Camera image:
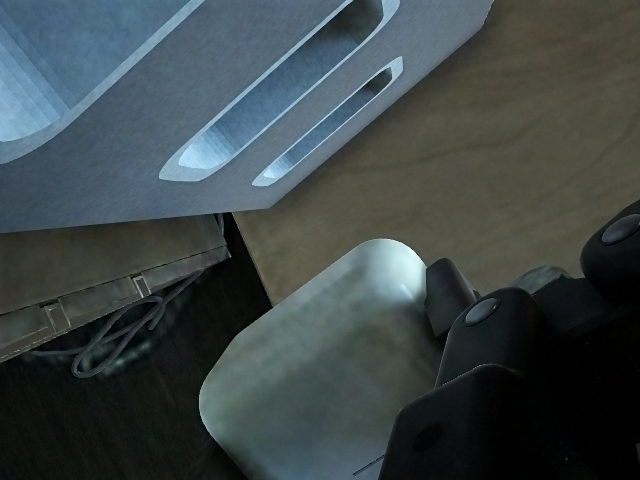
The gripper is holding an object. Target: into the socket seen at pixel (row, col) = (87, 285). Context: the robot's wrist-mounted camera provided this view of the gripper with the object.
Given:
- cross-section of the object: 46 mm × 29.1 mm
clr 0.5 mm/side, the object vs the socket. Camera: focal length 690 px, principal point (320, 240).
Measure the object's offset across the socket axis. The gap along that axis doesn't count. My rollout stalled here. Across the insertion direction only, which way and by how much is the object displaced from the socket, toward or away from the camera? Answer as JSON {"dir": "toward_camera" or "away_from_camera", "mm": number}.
{"dir": "toward_camera", "mm": 5}
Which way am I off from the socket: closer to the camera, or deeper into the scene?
Closer to the camera.
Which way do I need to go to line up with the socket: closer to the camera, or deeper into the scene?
Deeper into the scene.
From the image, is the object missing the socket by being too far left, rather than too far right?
Yes
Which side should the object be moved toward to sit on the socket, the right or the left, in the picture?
right
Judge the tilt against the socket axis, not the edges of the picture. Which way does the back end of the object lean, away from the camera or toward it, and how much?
Away from the camera, 8 degrees.
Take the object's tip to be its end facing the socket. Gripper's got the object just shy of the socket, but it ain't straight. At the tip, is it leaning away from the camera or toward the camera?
Toward
